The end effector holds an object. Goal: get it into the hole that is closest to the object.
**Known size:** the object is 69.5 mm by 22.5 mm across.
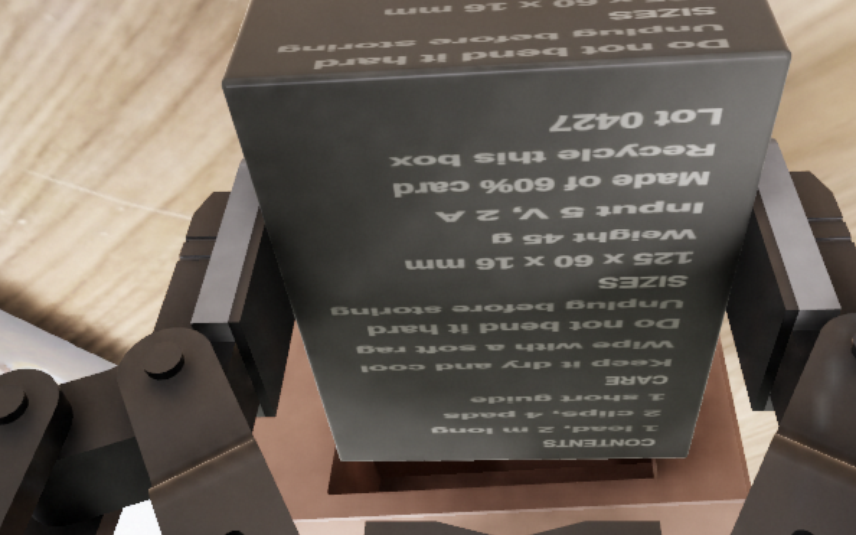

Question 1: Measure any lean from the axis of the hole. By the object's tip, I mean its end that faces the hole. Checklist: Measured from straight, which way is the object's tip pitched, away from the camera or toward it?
The tip is pitched 3.1° away from the camera.
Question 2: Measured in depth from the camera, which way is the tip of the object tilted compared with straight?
Away from the camera
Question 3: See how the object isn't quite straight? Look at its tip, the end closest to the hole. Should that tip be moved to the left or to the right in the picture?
Right
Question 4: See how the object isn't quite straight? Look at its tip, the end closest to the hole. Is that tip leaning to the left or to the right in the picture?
Left
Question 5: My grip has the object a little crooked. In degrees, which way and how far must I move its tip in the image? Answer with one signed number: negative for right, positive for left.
-7.5°
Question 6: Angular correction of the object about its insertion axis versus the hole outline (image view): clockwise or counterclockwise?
clockwise
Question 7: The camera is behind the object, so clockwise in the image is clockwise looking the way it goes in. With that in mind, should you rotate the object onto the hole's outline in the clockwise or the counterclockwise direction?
Rotate it in the clockwise direction.
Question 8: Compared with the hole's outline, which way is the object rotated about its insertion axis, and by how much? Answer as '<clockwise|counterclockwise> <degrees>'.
counterclockwise 1.7
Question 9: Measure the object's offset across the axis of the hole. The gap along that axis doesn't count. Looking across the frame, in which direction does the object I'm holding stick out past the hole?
To the right.
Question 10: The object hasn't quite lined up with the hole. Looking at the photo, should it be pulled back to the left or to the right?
It should be pulled back to the left.
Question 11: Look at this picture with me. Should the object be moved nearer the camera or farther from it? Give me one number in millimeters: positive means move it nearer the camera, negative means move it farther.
-3.6 mm
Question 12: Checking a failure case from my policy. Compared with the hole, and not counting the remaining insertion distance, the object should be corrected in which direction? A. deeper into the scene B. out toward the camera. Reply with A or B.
A
